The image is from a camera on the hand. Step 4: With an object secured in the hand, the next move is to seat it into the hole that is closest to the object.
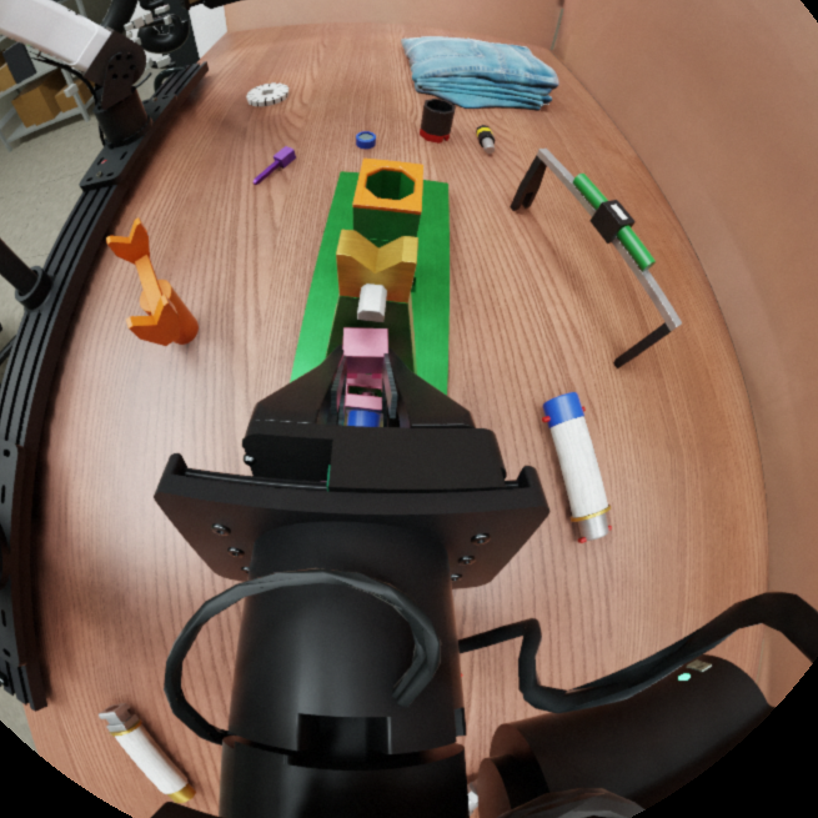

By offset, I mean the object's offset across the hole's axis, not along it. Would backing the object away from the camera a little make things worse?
Yes
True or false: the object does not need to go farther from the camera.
True
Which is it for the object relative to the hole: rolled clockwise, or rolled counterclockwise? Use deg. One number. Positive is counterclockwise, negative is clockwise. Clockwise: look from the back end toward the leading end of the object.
6.4
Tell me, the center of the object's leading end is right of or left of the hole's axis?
left
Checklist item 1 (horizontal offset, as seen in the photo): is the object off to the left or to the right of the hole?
Left
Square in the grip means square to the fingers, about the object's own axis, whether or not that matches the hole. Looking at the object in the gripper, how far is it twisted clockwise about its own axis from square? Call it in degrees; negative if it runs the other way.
-1.4
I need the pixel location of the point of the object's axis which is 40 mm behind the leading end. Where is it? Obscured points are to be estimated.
[365, 346]
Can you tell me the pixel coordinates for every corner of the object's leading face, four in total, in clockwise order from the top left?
[346, 372], [381, 373], [381, 379], [346, 379]
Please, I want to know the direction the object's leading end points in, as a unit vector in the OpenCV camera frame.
[-0.06, 0.43, 0.90]
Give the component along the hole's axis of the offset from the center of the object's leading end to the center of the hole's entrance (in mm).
5.2 mm
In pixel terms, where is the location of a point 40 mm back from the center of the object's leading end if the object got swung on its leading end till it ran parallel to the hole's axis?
[365, 346]
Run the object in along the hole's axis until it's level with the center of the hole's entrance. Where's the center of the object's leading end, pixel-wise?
[364, 379]
